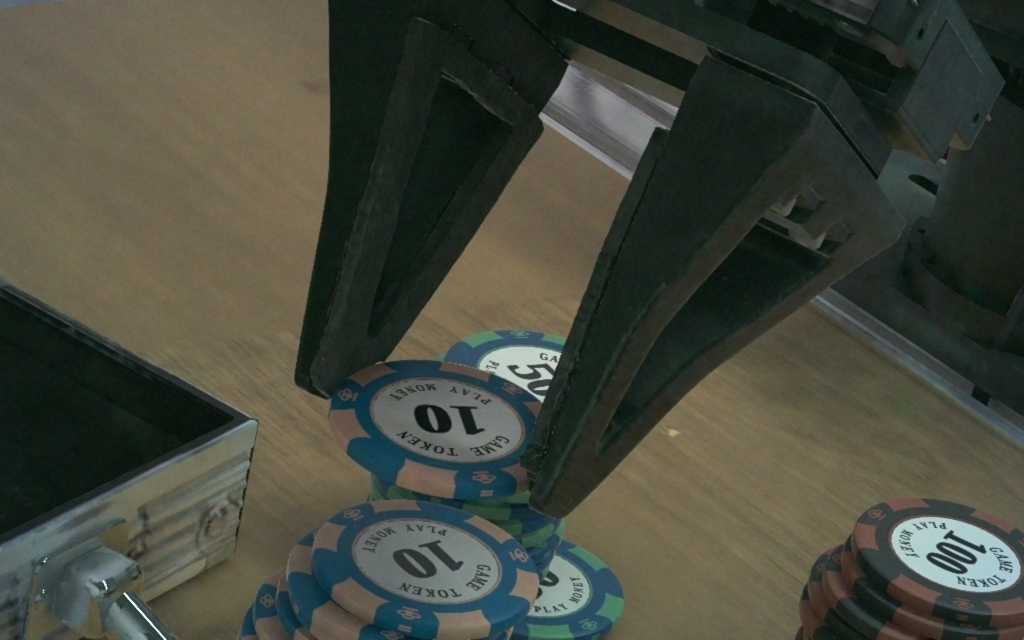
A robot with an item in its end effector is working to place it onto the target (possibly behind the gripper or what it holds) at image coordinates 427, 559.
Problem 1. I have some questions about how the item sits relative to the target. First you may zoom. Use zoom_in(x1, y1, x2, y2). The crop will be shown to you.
zoom_in(190, 220, 610, 640)
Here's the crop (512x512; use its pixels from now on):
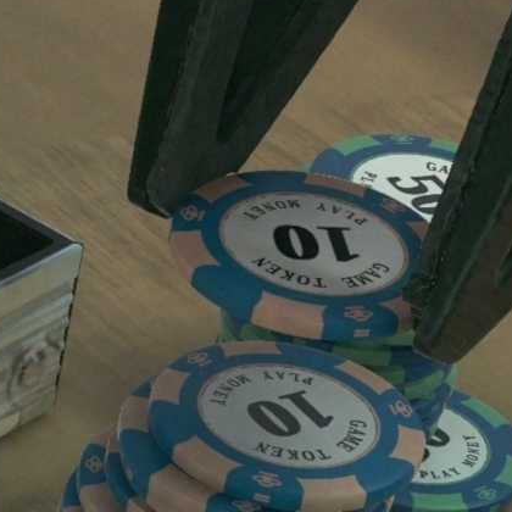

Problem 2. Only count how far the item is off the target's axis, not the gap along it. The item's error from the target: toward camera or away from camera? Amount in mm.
Toward camera, 3.5 mm.

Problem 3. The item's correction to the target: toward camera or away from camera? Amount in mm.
Away from camera, 3.5 mm.

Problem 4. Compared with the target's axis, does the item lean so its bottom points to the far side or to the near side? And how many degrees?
Far side, 1 degree

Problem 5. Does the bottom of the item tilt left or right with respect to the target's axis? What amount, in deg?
Right, 1 degree
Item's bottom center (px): (310, 263)
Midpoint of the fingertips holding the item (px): (293, 269)
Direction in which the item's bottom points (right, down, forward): [-0.18, 0.86, 0.48]
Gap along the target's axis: 26.9 mm
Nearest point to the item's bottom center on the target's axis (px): (324, 253)
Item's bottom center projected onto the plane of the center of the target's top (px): (274, 424)
